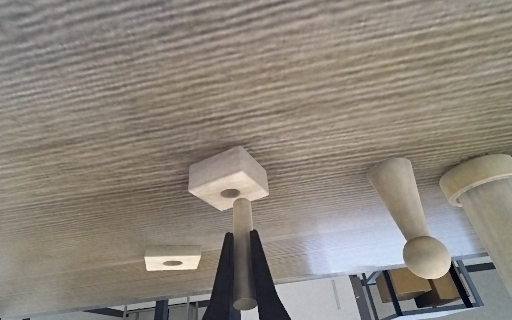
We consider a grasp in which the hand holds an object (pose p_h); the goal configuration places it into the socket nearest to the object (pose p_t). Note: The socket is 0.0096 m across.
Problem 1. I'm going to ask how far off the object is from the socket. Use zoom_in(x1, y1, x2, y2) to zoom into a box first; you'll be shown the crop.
zoom_in(190, 170, 290, 270)
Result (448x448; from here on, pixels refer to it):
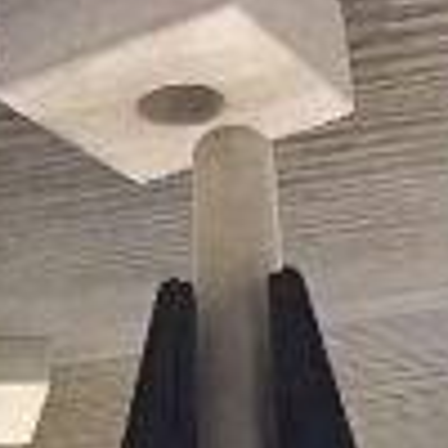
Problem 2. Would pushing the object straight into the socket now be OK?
No. Swing the object's back end 18 deg away from the camera, pivoting on its leading end. Move the object 5.3 mm left. Then slide it straight in.
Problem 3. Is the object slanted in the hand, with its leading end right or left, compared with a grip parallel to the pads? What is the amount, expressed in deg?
0 deg
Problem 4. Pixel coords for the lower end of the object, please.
x=232, y=150
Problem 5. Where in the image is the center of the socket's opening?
x=181, y=108
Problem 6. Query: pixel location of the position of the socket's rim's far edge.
x=183, y=128
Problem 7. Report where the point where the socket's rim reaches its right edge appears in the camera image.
x=226, y=105
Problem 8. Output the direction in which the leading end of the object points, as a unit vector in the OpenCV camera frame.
[-0.07, -0.60, 0.79]
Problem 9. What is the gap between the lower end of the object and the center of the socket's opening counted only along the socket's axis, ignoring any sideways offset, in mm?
5.4
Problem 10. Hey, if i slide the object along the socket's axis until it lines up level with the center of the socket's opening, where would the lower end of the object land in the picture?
x=229, y=107
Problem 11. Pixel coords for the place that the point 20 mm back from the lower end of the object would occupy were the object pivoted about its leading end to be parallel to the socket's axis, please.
x=245, y=332
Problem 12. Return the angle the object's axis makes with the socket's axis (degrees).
18
